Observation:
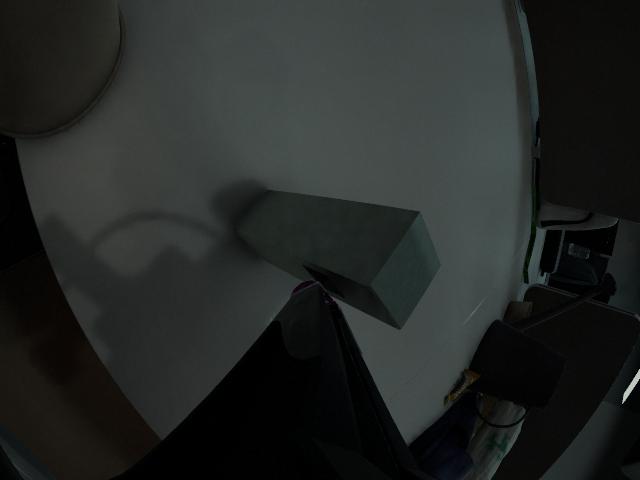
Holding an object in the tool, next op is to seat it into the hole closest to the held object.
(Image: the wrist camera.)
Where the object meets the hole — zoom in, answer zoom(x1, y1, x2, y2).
zoom(270, 230, 380, 340)
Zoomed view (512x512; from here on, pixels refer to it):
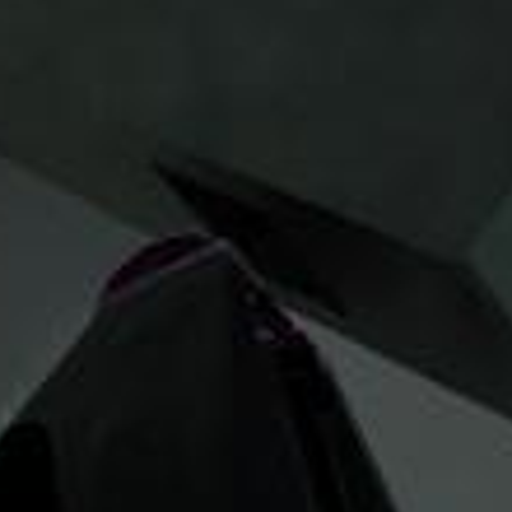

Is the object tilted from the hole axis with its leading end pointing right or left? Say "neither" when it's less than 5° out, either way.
Right

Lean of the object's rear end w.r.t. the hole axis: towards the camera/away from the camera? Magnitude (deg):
Away, 11°

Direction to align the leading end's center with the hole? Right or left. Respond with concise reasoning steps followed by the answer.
Leading end at [264, 291], hole at [250, 240]
Gap along the axis ≈ 2.4 mm
Pushed straight in, it lands at [284, 265]
Its miss has a component of 42.5 px right
Scale that way ≈ 13.64 px/mm
Offset = 42.5 / 13.64 = 3.1 mm
So: Left

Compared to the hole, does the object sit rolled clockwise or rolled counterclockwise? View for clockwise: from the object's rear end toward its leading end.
Clockwise

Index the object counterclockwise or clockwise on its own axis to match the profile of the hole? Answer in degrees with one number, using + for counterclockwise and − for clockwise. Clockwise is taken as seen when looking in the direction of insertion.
8

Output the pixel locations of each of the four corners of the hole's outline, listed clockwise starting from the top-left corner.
[143, 157], [264, 212], [358, 322], [238, 263]

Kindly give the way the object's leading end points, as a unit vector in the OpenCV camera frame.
[0.74, -0.67, 0.10]

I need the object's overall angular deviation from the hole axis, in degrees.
14°
